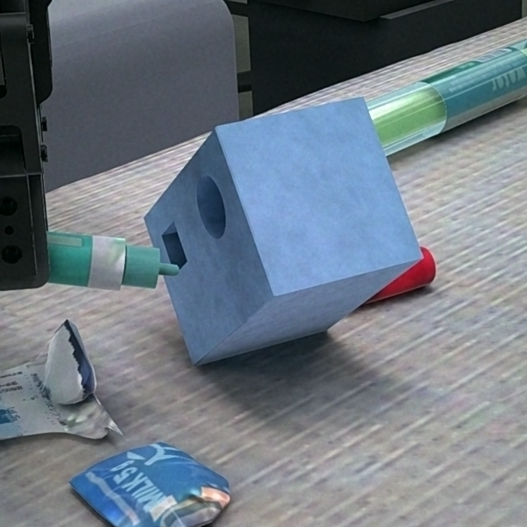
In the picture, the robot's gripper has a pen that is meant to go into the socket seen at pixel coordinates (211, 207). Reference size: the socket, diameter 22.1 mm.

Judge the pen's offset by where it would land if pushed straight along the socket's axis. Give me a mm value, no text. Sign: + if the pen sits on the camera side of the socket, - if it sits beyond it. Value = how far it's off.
4.1

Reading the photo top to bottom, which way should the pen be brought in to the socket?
Toward the top

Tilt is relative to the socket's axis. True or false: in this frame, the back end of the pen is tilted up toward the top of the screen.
True

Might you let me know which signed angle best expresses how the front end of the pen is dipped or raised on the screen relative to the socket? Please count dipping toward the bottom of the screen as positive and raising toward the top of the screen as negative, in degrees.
+19.5°

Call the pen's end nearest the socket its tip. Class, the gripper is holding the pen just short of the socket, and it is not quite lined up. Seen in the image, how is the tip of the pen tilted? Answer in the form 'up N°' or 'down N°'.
down 19.5°

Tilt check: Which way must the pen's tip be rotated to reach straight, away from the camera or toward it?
The tip must be rotated 13.6° away from the camera.

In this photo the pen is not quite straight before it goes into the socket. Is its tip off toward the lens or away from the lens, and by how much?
Toward the lens, 13.6°

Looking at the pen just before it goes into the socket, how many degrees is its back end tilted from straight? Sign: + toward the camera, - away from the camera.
-13.6°
